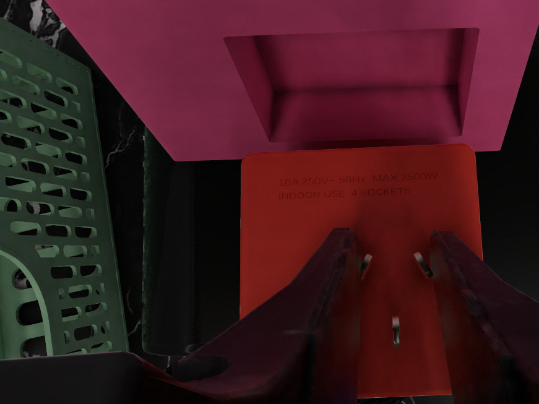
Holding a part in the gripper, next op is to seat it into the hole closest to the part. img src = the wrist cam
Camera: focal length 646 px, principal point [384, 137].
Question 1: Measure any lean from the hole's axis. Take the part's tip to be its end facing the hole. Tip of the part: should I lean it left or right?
Right.
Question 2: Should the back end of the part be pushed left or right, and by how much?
Left, 2°
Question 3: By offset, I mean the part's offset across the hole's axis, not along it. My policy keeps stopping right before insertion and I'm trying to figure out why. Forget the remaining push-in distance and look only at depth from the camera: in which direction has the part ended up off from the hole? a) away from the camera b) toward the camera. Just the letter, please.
a
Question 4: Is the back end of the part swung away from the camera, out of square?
Yes
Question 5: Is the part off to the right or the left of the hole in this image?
The right
